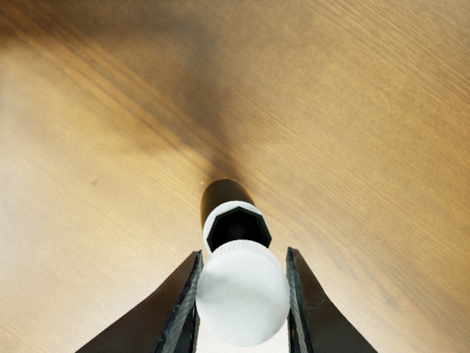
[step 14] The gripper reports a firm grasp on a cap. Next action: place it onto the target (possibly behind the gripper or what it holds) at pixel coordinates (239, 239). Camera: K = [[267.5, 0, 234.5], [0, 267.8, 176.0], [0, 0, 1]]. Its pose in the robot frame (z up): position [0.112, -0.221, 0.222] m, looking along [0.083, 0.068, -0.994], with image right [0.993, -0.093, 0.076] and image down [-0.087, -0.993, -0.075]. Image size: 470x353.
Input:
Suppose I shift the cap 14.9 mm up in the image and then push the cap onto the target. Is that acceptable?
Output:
No. Swing the cap's tail end 5° right, pivoting on its leading end. Then make that move, and push it straight on.
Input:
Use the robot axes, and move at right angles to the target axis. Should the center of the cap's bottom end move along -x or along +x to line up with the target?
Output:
+x
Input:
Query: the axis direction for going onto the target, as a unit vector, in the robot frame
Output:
[0.00, 0.00, -1.00]
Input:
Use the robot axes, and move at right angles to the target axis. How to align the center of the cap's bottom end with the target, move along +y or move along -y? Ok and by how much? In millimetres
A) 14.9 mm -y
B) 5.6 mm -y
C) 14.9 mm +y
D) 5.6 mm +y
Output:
C
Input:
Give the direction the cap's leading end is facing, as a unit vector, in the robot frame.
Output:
[0.09, -0.02, -1.00]
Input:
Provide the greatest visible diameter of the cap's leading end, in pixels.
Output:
86 px
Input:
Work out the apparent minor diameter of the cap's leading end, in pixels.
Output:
83 px
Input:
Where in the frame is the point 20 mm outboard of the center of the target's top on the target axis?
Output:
[245, 249]
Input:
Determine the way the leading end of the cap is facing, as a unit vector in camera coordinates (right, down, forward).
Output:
[0.01, 0.09, 1.00]
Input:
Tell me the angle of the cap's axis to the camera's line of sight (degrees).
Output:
16°
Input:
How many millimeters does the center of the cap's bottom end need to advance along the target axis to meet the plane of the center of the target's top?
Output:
Unclear when looking along the axis: probably 2 to 13 mm. A side view would help.
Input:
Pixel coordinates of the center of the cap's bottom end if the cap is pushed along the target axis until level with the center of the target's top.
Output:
[241, 279]
